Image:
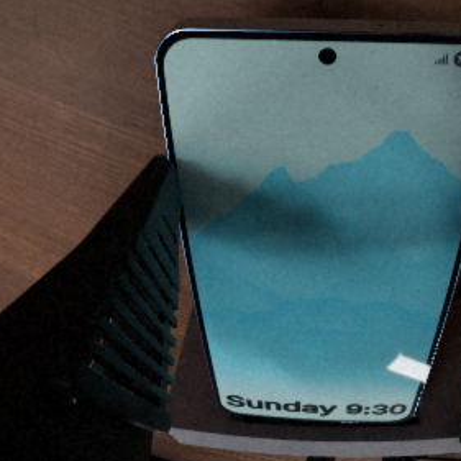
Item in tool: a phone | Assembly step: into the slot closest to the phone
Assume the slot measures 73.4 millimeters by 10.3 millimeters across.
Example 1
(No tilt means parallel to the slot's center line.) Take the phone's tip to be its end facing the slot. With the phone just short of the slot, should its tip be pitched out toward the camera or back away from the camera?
Back away from the camera
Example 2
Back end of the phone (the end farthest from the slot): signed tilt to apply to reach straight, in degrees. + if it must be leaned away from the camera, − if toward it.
-6°
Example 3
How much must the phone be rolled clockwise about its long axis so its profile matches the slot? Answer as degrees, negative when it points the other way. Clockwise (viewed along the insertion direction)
+2
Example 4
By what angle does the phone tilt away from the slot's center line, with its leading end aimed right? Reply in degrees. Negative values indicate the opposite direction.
-12
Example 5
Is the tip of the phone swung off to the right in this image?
No.
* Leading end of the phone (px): (314, 413)
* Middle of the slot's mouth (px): (323, 414)
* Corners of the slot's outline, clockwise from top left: (232, 398), (421, 400), (421, 425), (228, 420)
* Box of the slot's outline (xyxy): [228, 398, 421, 425]
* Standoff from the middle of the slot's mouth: 8.4 mm
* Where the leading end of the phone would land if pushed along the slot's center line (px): (317, 420)
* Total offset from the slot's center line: 3.2 mm
